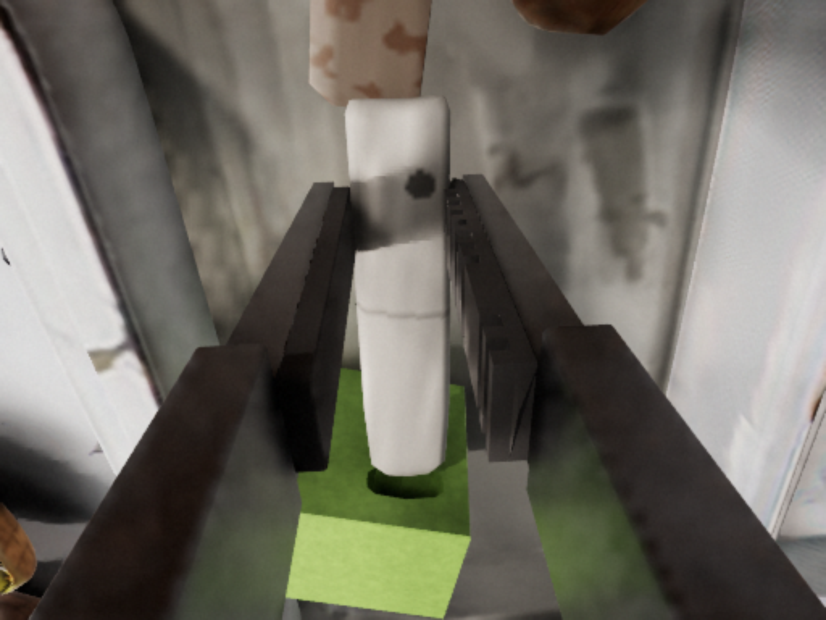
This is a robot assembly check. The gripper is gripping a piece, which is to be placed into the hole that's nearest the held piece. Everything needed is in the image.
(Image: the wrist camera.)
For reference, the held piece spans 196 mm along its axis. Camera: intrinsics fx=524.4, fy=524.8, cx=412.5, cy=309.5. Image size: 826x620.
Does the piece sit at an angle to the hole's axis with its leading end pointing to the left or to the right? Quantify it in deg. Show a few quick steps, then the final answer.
Leading end at [408, 468]
50 mm back along its center line: [405, 329]
If it were straight, that would be at [439, 317]
The difference has a component of 30.2 px to the left
At about 4.65 px/mm, that's 30.2 / 4.65 = 6.5 mm
Its rear end leans asin(6.5 / 50) = 7° that way, so its leading end points to the right
Final answer: Right, 7°
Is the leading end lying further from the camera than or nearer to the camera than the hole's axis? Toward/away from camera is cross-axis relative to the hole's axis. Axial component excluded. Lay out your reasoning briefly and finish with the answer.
Leading end at [408, 468], hole at [405, 481]
Gap along the axis ≈ 3.0 mm
Pushed straight in, it lands at [406, 476]
Its miss has a component of 5.9 px further from the camera
Scale that way ≈ 2.98 px/mm
Offset = 5.9 / 2.98 = 2.0 mm
Final answer: Further
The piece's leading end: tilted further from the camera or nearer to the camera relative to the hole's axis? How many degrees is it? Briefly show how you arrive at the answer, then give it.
If it were straight, the piece would be seen about 40° from end-on
It's seen about 34° from end-on
Its rear end leans 40 - 34 = 6° nearer to the camera, so its leading end points further from the camera
Final answer: Further, 6°
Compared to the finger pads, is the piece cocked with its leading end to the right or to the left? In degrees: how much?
Left, 2°
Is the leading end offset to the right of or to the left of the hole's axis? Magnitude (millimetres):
Right, 0.1 mm
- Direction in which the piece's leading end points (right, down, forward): [0.00, 0.78, 0.63]
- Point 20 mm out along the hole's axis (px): [416, 429]
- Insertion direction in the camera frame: [-0.14, 0.83, 0.54]
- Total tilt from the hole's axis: 10°
